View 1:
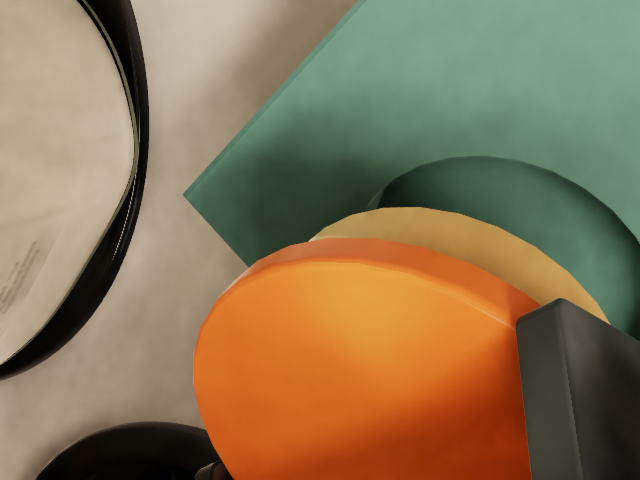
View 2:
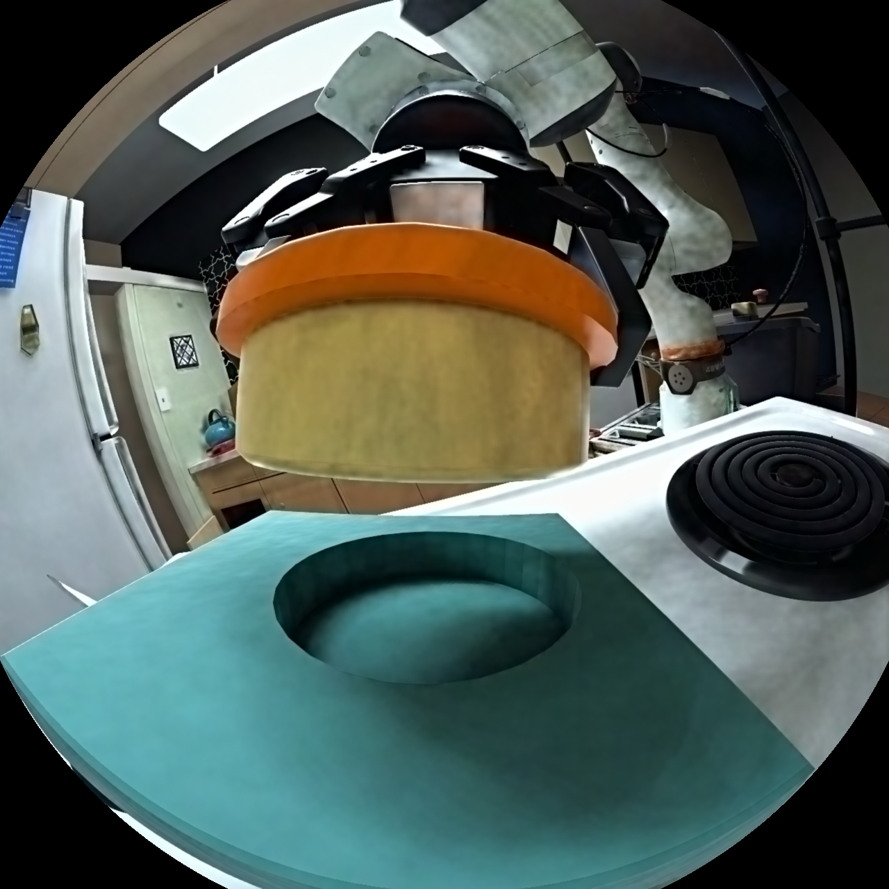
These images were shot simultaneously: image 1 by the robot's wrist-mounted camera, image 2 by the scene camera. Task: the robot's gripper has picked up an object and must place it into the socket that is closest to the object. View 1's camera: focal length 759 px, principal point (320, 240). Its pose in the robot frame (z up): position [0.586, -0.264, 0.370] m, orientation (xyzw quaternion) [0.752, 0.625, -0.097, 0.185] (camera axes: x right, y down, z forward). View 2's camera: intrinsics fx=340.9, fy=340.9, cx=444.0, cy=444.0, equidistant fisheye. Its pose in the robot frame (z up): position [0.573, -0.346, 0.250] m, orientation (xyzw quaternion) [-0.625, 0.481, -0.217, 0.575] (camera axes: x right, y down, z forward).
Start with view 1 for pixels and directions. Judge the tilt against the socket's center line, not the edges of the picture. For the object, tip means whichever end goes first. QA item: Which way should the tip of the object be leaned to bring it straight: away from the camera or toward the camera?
The tip should be leaned 4° away from the camera.
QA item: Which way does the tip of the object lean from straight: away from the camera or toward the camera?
The tip leans 4° toward the camera.
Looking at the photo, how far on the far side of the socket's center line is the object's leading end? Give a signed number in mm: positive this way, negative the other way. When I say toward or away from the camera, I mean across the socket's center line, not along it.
-3.8
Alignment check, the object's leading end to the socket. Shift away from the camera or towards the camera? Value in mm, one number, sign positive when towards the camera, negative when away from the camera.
-3.8
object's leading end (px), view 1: (441, 359)
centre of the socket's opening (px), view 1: (489, 304)
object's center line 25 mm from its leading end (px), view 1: (394, 451)
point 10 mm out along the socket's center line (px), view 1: (477, 328)
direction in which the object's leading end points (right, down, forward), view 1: [0.44, -0.50, 0.75]
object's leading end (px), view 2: (411, 459)
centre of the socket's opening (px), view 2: (426, 579)
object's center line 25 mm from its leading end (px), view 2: (416, 338)
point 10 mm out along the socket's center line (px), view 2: (425, 540)
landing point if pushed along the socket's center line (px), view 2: (416, 588)
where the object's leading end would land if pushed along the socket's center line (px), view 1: (482, 284)
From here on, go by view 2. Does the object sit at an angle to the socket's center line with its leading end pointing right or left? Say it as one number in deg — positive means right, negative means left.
-3
